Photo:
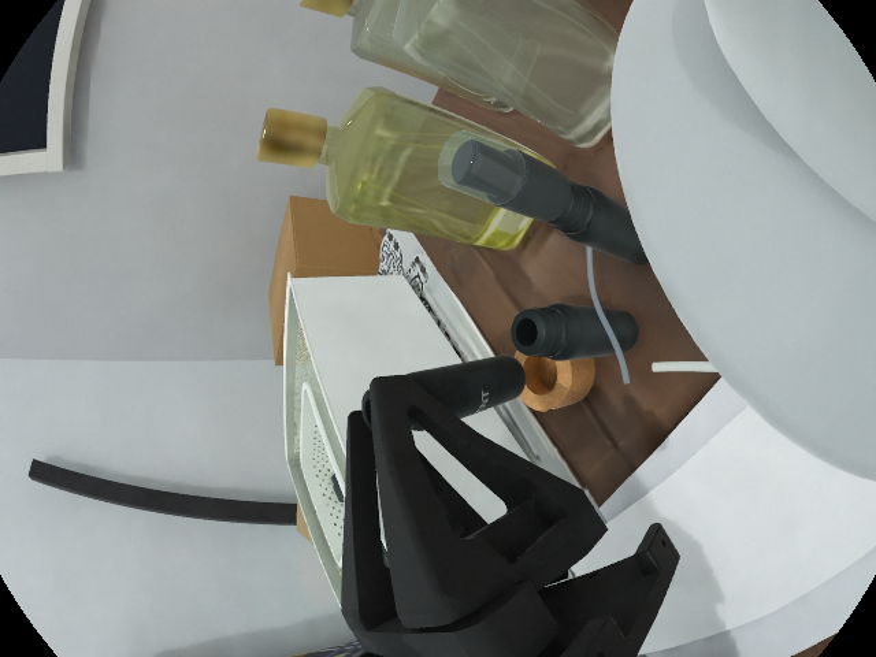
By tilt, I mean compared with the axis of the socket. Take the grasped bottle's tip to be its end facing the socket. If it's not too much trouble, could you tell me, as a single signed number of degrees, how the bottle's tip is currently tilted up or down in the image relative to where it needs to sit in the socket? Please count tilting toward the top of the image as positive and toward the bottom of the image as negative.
+5.4°

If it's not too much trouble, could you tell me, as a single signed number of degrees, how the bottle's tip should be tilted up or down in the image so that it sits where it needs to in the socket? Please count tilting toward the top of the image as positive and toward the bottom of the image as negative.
-5.4°

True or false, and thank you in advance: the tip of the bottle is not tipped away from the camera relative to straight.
False

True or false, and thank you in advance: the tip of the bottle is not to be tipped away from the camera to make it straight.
True

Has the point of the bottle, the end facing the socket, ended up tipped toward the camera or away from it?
Away from it

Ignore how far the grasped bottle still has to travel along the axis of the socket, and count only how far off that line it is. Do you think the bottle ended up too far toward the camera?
No

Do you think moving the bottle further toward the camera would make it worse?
No
